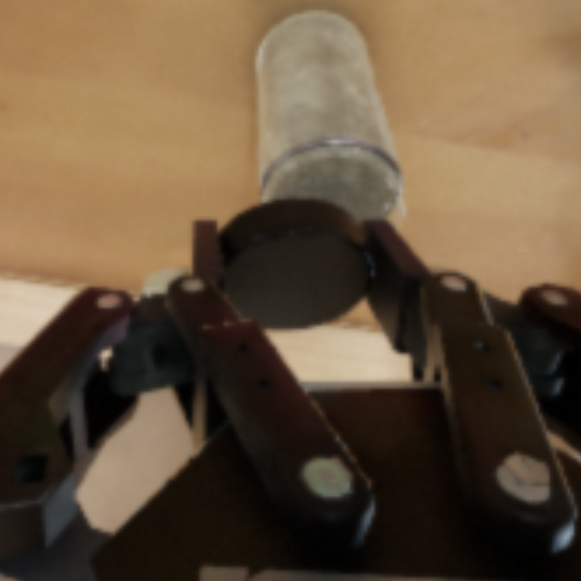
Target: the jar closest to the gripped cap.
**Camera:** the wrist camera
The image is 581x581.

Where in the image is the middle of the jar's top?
(333, 220)

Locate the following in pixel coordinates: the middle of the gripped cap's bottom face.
(286, 252)

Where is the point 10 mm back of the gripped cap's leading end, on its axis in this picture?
(292, 279)

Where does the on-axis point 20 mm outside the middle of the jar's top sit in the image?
(341, 275)

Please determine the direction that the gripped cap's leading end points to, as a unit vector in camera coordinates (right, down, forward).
[-0.02, -0.68, 0.73]

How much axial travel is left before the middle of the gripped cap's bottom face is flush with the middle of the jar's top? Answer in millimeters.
8.8 mm

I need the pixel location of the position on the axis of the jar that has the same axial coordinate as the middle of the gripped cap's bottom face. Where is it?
(336, 244)

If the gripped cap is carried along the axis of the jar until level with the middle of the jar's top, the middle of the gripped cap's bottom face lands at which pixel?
(285, 229)

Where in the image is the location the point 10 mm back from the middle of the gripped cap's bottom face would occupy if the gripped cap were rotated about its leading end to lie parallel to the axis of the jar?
(288, 280)

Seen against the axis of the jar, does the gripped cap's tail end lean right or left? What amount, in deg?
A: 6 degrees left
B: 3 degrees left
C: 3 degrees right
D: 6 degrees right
D

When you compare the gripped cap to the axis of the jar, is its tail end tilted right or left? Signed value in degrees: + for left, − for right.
-6

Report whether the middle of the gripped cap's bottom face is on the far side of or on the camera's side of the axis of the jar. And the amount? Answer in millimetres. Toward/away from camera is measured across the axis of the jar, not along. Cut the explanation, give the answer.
2.1 mm to the far side

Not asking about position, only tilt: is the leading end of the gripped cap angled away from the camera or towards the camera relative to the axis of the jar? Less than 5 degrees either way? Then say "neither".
neither

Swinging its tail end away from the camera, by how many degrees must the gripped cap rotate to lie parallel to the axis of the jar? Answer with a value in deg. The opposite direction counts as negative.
+1
